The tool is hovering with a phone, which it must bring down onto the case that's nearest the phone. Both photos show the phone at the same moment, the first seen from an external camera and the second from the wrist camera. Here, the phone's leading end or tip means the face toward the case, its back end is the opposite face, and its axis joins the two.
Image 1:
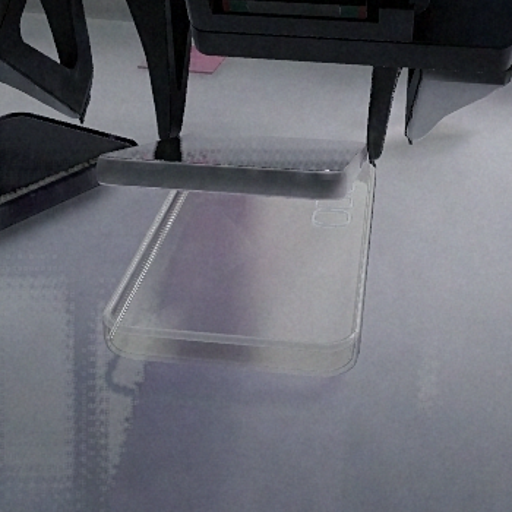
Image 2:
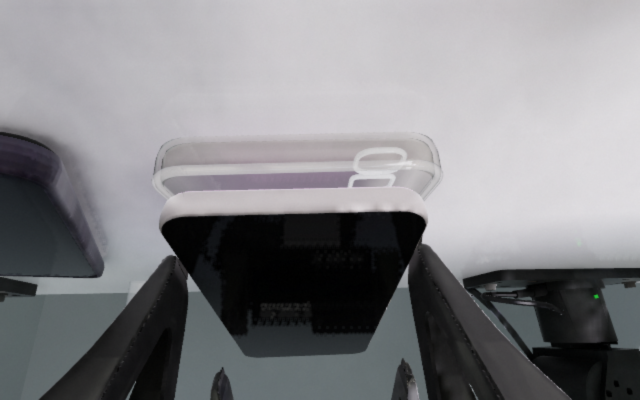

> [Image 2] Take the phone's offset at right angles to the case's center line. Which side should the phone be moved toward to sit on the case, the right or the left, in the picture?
right
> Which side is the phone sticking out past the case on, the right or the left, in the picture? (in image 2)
left
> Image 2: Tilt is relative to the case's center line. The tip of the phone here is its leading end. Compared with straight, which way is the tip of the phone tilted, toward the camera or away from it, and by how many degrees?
Away from the camera, 17°
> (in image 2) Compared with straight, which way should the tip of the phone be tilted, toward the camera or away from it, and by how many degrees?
Toward the camera, 17°
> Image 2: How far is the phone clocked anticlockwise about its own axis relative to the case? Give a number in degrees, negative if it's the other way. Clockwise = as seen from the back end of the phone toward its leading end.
-1
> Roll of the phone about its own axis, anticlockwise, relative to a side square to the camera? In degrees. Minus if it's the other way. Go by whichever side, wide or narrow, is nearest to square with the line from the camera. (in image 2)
1
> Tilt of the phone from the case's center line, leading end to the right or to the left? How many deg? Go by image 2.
0 degrees
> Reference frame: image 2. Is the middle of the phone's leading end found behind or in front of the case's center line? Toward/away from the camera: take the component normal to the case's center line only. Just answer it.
Behind
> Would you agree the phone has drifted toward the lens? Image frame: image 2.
No
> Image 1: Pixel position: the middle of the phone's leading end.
(252, 174)
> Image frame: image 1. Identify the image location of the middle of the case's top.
(259, 225)
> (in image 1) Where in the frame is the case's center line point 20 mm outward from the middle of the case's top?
(260, 171)
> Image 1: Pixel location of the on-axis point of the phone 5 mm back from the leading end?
(253, 159)
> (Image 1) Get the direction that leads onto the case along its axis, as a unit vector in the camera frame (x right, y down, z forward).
[0.01, 0.97, 0.25]
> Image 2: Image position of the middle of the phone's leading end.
(302, 293)
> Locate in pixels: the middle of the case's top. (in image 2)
(305, 244)
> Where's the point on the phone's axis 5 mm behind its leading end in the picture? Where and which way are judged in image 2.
(302, 305)
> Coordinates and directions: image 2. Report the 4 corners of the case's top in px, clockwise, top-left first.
(131, 173), (459, 164), (366, 269), (250, 273)
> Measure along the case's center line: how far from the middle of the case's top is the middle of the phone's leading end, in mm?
20.4 mm
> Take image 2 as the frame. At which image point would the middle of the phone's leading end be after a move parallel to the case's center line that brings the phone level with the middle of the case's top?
(301, 246)
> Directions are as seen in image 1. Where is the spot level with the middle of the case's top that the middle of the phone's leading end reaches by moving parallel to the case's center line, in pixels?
(252, 230)
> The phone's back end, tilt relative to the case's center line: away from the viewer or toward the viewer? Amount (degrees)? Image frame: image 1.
16 degrees away
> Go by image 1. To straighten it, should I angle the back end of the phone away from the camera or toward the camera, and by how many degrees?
Toward the camera, 16 degrees
